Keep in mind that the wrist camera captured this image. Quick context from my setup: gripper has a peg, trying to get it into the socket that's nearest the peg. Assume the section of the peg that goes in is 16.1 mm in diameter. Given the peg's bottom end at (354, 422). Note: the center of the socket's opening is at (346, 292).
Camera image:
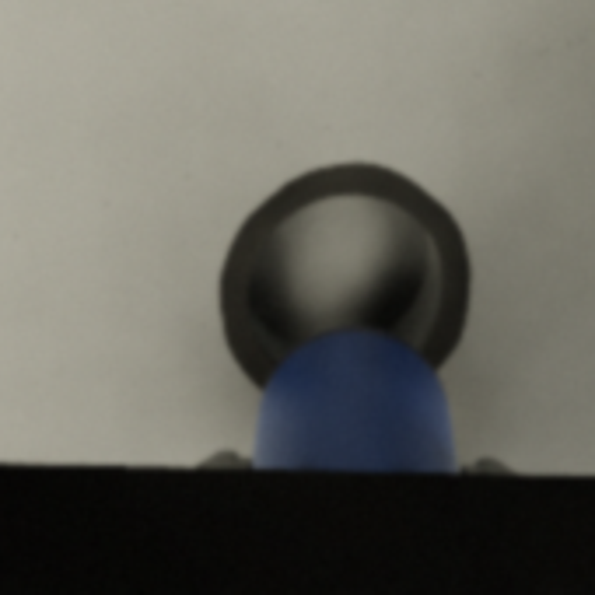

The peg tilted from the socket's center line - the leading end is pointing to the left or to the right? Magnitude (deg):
6 deg right

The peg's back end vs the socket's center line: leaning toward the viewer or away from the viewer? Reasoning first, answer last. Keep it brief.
Leading end at (354, 422)
10 mm back along its center line: (353, 464)
If it were straight, that would be at (372, 479)
The difference has a component of 19.8 px toward the viewer
At about 12.09 px/mm, that's 19.8 / 12.09 = 1.6 mm
Its back end leans asin(1.6 / 10) = 9° that way, so its leading end points away from the viewer
Answer: toward

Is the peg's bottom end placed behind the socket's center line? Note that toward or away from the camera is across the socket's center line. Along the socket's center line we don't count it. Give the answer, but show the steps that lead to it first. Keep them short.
Leading end at (354, 422), socket at (346, 292)
Gap along the axis ≈ 5.2 mm
Pushed straight in, it lands at (345, 395)
Its miss has a component of 94.8 px away from the viewer
Scale that way ≈ 11.16 px/mm
Offset = 94.8 / 11.16 = 8.5 mm
Answer: yes
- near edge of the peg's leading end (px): (323, 329)
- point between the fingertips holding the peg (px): (344, 506)
